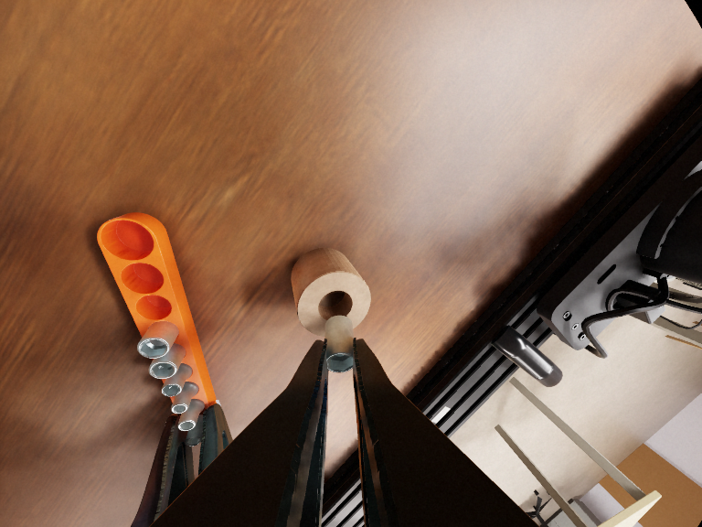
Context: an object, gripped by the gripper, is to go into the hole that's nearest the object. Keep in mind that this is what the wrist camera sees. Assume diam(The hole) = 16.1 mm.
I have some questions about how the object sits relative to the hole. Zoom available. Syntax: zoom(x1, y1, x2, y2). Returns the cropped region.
zoom(280, 290, 380, 390)
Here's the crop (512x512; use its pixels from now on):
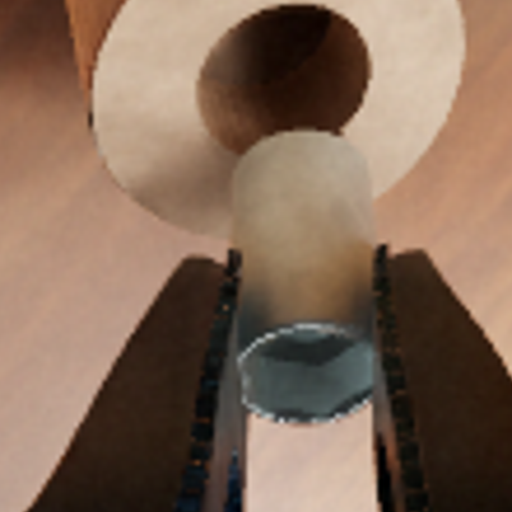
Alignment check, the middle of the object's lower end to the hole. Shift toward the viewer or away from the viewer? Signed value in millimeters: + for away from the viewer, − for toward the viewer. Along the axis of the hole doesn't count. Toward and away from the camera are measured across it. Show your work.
Leading end at [301, 177], hole at [285, 83]
Gap along the axis ≈ 3.3 mm
Pushed straight in, it lands at [292, 155]
Its miss has a component of 68.7 px away from the viewer
Scale that way ≈ 8.93 px/mm
Offset = 68.7 / 8.93 = 7.7 mm
Answer: -7.7
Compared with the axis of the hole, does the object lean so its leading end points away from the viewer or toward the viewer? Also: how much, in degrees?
toward, 3°
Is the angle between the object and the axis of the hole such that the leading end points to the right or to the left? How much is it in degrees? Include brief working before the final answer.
Leading end at [301, 177]
20 mm back along its center line: [309, 372]
If it were straight, that would be at [368, 339]
The difference has a component of 67.7 px to the left
At about 13.44 px/mm, that's 67.7 / 13.44 = 5.0 mm
Its rear end leans asin(5.0 / 20) = 14° that way, so its leading end points to the right
Answer: right, 14°
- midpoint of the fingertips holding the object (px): [308, 321]
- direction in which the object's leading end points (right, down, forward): [-0.07, -0.51, 0.86]
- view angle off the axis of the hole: 36°
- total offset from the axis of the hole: 7.9 mm
